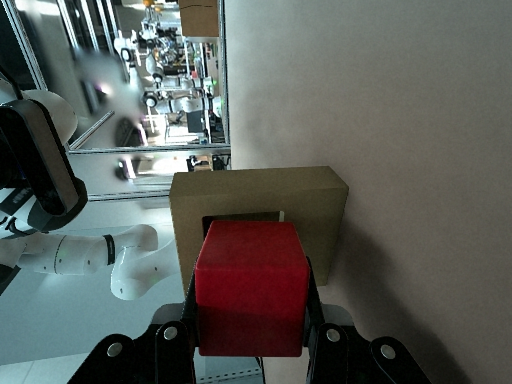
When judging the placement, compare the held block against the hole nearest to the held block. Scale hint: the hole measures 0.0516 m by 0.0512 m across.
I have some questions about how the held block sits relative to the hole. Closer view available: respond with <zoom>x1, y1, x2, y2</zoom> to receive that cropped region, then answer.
<zoom>170, 190, 360, 380</zoom>
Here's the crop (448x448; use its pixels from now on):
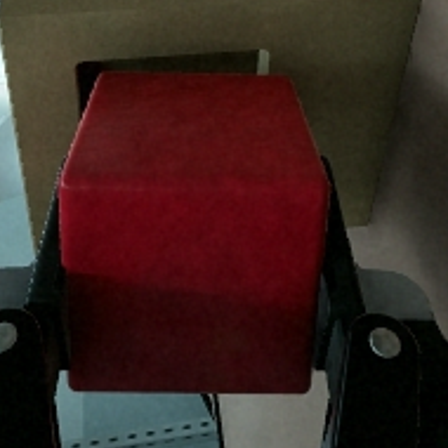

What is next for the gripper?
Swing the held block's rear end 6° right and 15° away from the camera, pivoting on its leading end. Shift the held block 4 mm left and 2 mm away from the camera. Then slide it straight in.
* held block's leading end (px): (193, 156)
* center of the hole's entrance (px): (173, 131)
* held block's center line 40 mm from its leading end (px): (192, 261)
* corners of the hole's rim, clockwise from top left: (73, 62), (270, 48), (256, 188), (86, 205)
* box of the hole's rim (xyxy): [73, 48, 270, 205]
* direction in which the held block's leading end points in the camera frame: [-0.01, -0.29, 0.96]
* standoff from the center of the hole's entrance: 13 mm
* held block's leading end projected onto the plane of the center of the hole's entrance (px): (186, 124)
